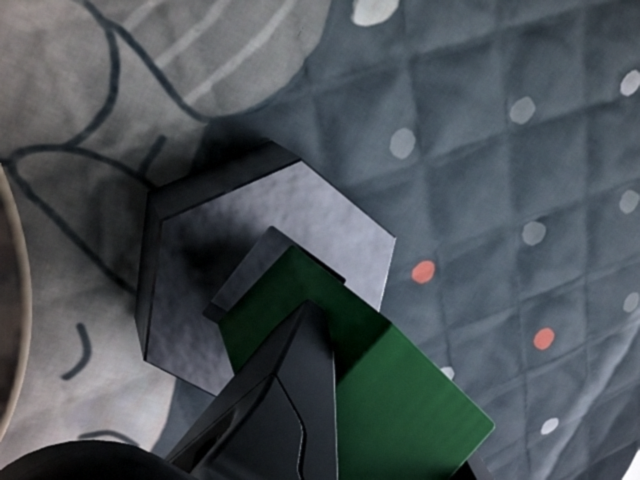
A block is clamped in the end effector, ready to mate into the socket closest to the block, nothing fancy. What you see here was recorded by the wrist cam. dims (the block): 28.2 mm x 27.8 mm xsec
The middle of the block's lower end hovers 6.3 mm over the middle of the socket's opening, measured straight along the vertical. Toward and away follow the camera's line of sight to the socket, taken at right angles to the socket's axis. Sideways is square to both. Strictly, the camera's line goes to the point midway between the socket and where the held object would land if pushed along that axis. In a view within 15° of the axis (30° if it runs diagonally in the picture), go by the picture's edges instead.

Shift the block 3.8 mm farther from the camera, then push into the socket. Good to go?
No. That move goes the wrong way. Swing the block's back end 12° farther from the camera, pivoting on its leading end. Turn it 7° counterclockwise, as seen from its back end. Move the block 3.8 mm closer to the camera. Then guide it straight in.
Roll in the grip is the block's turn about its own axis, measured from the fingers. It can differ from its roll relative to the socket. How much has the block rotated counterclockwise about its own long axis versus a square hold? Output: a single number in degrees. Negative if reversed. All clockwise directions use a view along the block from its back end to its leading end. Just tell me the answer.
-6
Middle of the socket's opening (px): (277, 296)
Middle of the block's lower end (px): (291, 316)
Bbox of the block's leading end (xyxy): [215, 243, 361, 387]
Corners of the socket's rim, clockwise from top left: (270, 224), (347, 280), (282, 362), (200, 314)
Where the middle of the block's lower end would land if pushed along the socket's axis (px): (283, 306)
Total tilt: 12°
